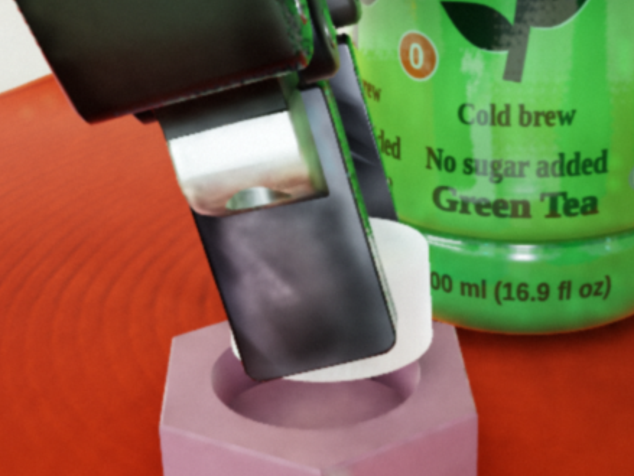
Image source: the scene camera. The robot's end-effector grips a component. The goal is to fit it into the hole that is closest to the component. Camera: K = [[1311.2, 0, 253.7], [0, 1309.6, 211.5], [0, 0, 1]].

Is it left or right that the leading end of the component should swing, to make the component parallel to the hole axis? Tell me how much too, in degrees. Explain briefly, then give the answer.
Leading end at (331, 343)
10 mm back along its center line: (328, 282)
If it were straight, that would be at (329, 285)
The difference has a component of 0.9 px left
At about 6.68 px/mm, that's 0.9 / 6.68 = 0.1 mm
Its top leans asin(0.1 / 10) = 1° that way, so its leading end points right
So: 1 degree left
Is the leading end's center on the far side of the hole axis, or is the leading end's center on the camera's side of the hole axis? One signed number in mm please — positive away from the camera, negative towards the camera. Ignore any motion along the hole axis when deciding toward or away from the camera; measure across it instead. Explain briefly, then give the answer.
Leading end at (331, 343), hole at (314, 371)
Gap along the axis ≈ 4.3 mm
Pushed straight in, it lands at (332, 368)
Its miss has a component of 2.7 px away from the camera
Scale that way ≈ 3.32 px/mm
Offset = 2.7 / 3.32 = 0.8 mm
So: 0.8
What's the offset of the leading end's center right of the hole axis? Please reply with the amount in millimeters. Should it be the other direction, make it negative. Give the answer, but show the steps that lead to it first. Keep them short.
Leading end at (331, 343), hole at (314, 371)
Gap along the axis ≈ 4.3 mm
Pushed straight in, it lands at (332, 368)
Its miss has a component of 17.8 px right
Scale that way ≈ 6.52 px/mm
Offset = 17.8 / 6.52 = 2.7 mm
So: 2.7
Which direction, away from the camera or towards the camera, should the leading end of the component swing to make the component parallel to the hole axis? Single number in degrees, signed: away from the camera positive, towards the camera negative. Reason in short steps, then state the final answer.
If it were straight, the component would be seen about 61° from end-on
It's seen about 68° from end-on
Its top leans 68 - 61 = 7° away from the camera, so its leading end points towards the camera
So: 7
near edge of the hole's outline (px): (316, 429)
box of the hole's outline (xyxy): [211, 321, 420, 429]
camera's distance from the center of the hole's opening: 20.3 cm
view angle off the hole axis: 59 degrees
